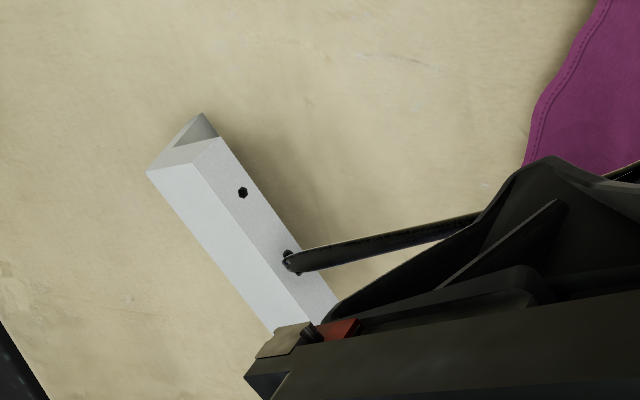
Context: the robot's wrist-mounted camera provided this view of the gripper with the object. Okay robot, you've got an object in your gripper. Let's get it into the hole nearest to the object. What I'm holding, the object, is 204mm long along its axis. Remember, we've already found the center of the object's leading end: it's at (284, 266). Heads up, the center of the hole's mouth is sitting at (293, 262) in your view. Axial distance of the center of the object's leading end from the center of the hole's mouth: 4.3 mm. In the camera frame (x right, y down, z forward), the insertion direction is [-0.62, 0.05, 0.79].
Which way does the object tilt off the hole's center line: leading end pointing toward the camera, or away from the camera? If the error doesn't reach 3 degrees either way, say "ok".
ok

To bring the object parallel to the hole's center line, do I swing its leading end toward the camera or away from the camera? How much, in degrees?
Toward, 2 degrees

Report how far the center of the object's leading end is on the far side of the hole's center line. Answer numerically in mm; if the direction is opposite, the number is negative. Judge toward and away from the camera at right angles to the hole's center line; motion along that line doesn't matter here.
-7.3

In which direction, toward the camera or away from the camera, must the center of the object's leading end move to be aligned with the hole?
Away

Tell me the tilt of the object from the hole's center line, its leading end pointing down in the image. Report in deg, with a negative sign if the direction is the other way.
9
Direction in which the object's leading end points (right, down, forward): [-0.59, 0.21, 0.78]
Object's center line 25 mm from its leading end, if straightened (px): (326, 268)
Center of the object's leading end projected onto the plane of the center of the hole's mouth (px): (277, 266)
